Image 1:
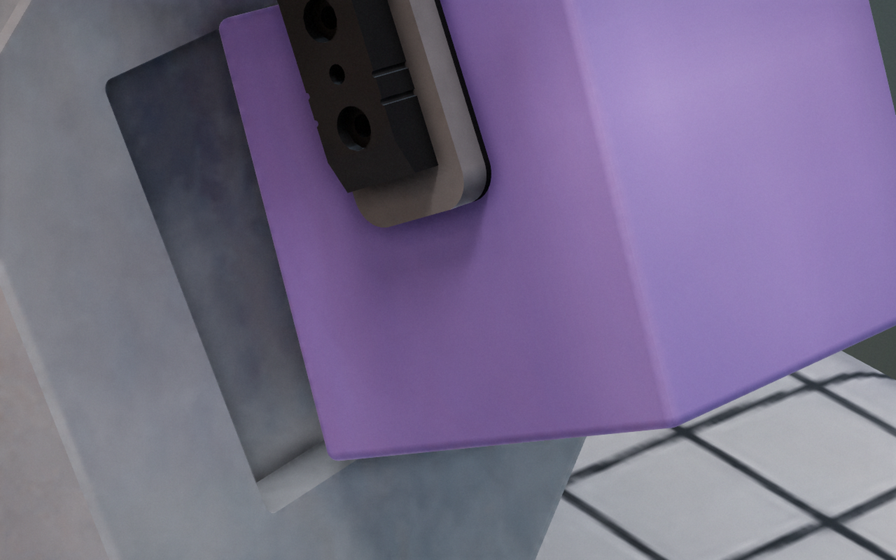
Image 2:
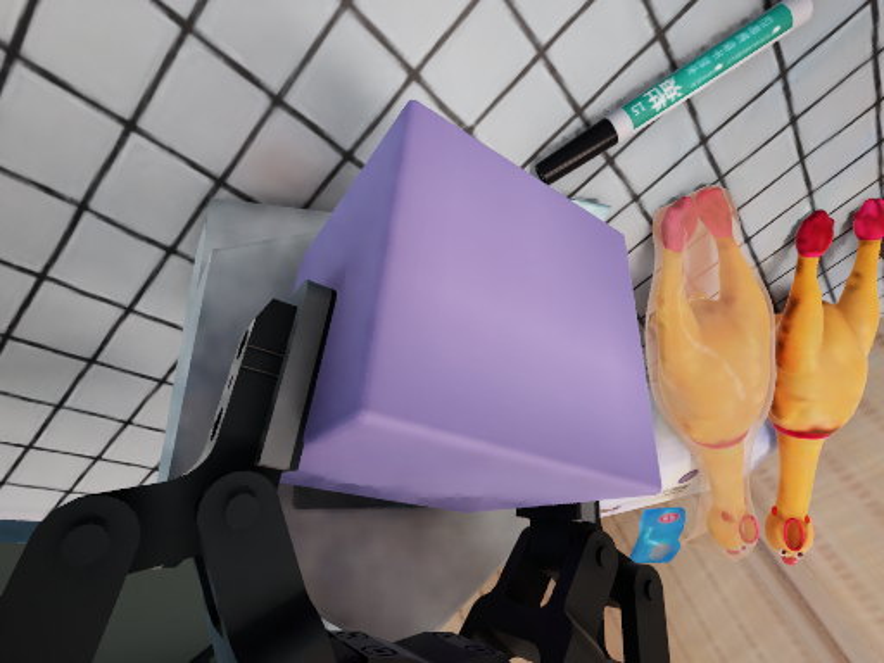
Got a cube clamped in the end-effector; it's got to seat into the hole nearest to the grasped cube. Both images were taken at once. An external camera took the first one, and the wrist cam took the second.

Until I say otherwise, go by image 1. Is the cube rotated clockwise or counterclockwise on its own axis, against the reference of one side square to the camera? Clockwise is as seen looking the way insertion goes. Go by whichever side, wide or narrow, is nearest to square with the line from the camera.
Counterclockwise
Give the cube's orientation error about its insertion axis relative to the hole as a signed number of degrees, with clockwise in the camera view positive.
8°
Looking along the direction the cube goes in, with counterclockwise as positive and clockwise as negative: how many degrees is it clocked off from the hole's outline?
-8°
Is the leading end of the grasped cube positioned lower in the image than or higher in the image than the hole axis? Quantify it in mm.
Higher, 1.3 mm
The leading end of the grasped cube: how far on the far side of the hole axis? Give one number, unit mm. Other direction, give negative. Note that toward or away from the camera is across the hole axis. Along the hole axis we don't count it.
12.0
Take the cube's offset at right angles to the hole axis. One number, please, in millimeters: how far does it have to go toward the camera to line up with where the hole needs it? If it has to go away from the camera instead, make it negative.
+12.0 mm
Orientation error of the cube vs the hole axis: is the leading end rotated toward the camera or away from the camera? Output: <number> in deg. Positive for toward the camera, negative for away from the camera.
0
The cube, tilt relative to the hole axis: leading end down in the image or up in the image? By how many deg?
Up, 1°
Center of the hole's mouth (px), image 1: (337, 219)
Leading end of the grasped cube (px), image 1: (419, 194)
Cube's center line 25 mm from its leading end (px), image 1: (534, 173)
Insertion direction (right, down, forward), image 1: [-0.72, 0.12, 0.69]
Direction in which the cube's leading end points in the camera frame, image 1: [-0.72, 0.11, 0.68]
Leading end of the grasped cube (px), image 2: (384, 384)
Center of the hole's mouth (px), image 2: (404, 397)
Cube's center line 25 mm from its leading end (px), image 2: (425, 360)
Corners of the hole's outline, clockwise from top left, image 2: (311, 282), (479, 325), (492, 506), (291, 509)
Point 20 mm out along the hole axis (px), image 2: (436, 383)
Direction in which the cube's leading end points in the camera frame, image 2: [-0.56, 0.36, 0.75]
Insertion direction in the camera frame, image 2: [-0.56, 0.34, 0.75]
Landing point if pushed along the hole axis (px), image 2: (373, 389)
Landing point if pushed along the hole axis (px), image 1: (386, 201)
